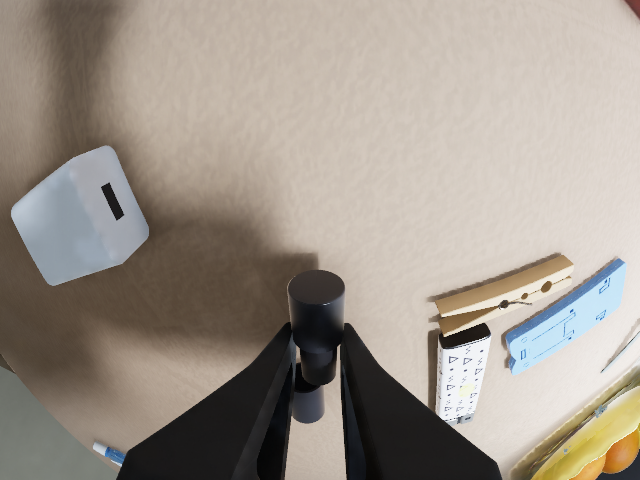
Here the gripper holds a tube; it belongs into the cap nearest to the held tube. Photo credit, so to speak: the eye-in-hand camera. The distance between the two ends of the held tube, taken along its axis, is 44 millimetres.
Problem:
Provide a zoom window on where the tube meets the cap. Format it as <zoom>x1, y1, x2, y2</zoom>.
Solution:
<zoom>210, 280, 390, 460</zoom>
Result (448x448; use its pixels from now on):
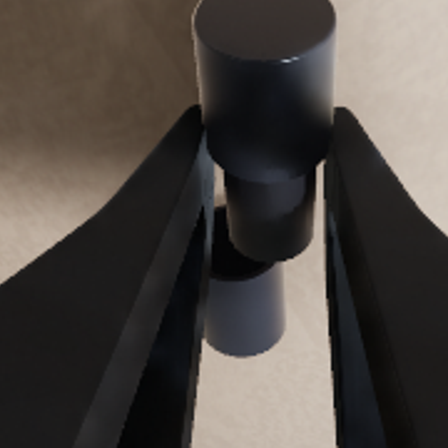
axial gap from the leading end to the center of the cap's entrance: 11.9 mm
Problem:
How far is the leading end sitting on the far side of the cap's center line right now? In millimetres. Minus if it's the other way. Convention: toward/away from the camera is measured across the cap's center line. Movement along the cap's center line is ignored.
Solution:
-6.9
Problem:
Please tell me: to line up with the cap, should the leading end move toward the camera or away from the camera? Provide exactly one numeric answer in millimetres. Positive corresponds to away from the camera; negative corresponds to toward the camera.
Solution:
6.9
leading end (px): [271, 228]
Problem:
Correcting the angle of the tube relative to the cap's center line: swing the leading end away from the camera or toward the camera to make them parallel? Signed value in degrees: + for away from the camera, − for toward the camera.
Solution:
-1
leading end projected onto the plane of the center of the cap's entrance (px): [273, 269]
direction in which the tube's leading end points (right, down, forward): [0.02, 0.87, 0.48]
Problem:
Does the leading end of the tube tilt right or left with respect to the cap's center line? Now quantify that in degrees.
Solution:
0°
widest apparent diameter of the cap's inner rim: 89 px
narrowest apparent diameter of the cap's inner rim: 68 px
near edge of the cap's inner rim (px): [235, 276]
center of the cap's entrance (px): [233, 240]
